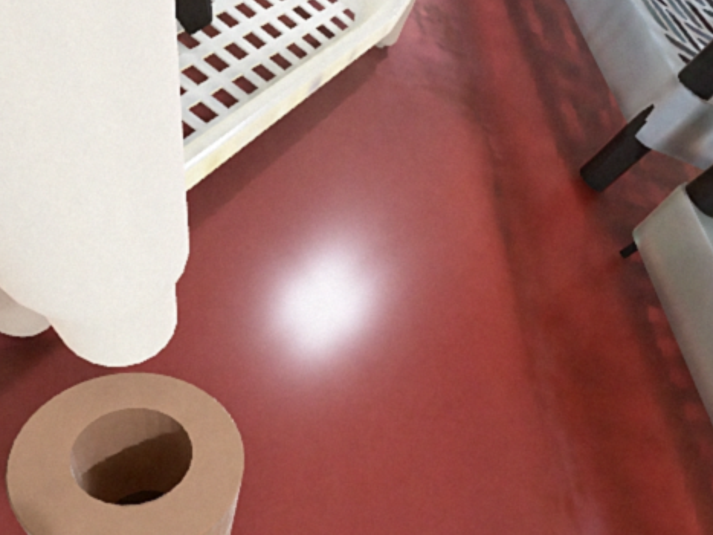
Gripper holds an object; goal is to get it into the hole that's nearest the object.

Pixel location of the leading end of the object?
(118, 315)

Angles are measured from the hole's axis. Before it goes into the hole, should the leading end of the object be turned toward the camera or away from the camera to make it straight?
toward

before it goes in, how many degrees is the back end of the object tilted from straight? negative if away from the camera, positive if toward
+18°

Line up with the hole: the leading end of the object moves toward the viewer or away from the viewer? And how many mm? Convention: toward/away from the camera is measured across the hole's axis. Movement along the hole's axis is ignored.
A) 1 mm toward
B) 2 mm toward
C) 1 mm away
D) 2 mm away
B

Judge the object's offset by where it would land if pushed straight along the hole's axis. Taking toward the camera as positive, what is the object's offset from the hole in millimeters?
-2 mm

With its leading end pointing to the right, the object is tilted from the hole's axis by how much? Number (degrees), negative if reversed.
6

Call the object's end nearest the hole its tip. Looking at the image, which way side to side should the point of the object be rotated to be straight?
Left

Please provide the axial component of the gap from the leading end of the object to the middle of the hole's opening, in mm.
29

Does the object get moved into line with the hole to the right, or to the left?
left

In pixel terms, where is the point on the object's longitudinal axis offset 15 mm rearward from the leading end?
(89, 234)

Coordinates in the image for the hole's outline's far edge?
(127, 408)

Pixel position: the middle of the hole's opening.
(133, 452)
